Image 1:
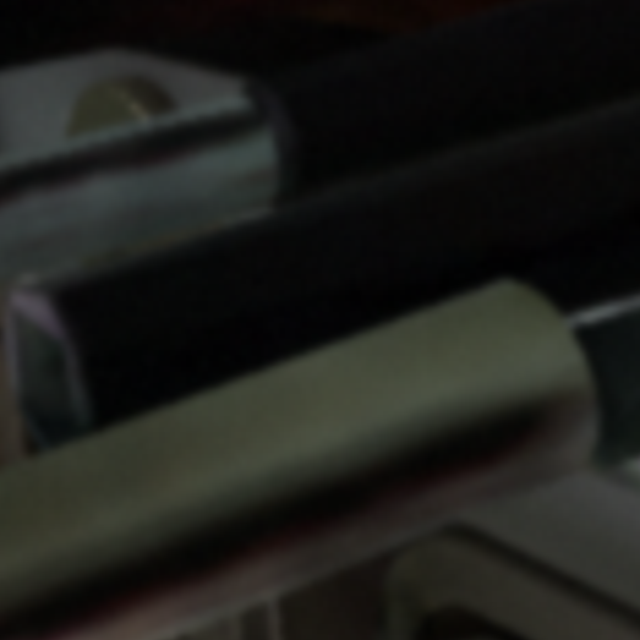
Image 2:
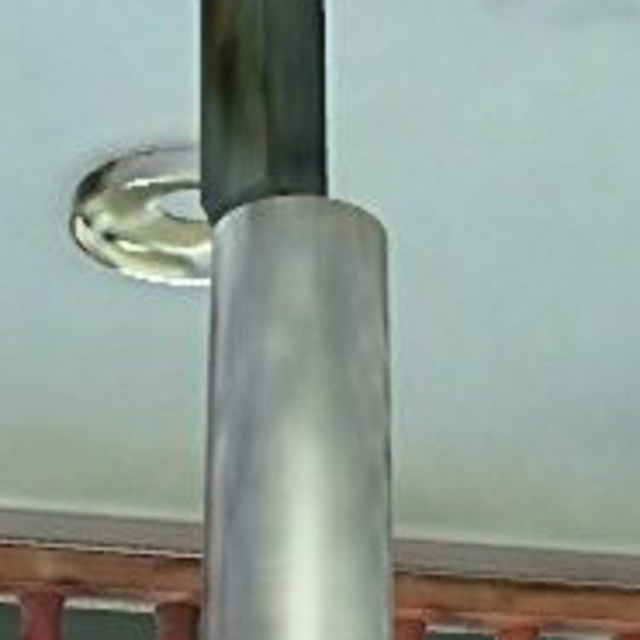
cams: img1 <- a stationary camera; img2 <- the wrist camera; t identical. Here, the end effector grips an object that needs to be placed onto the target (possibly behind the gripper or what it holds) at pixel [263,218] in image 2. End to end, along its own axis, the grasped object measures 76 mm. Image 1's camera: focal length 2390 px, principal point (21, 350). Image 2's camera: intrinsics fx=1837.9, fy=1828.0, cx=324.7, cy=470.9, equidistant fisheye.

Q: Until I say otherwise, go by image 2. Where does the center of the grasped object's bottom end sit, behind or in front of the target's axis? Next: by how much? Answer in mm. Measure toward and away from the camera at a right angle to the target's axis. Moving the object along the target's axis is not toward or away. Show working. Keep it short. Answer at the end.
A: Image 2: leading end at (299, 240), target at (263, 218)
Image 1: leading end at (532, 377), target at (575, 401)
Let g be the gap along the axis, d the offset away from image 2's camera, and s the offset to the right in image 2
s ≈ 2.6 mm
In image 2 it looks 1.5 mm out along the axis: 0.9 g + 0.43 d = 1.5
In image 1 it looks -2.1 mm across the axis (down is positive): -0.98 d - 0.2 s = -2.1
Solving: g = 0.9 mm, d = 1.6 mm
Answer: 1.6 mm behind
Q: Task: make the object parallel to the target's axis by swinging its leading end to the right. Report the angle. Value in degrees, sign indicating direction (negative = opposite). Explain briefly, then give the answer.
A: Leading end at (299, 240)
20 mm back along its center line: (297, 503)
If it were straight, that would be at (295, 511)
The difference has a component of 1.7 px to the right
At about 15.08 px/mm, that's 1.7 / 15.08 = 0.1 mm
Its tail end leans asin(0.1 / 20) = 0° that way
Answer: 0
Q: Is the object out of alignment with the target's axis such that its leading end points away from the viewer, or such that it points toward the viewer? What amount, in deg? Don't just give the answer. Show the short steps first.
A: If it were straight, the object would be seen about 65° from end-on
It's seen about 60° from end-on
Its tail end leans 65 - 60 = 5° toward the viewer, so its leading end points away from the viewer
Answer: 5° away
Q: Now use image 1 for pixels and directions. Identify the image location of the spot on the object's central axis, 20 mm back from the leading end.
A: (252, 488)
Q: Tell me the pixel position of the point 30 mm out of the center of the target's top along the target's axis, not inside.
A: (130, 533)
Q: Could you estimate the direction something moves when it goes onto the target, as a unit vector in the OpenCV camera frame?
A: [0.90, -0.24, 0.36]
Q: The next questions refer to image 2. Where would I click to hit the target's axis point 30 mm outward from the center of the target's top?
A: (253, 638)
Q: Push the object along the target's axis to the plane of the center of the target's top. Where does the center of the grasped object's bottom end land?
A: (299, 228)
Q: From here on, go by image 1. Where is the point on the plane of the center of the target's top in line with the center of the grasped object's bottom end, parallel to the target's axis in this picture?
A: (544, 374)
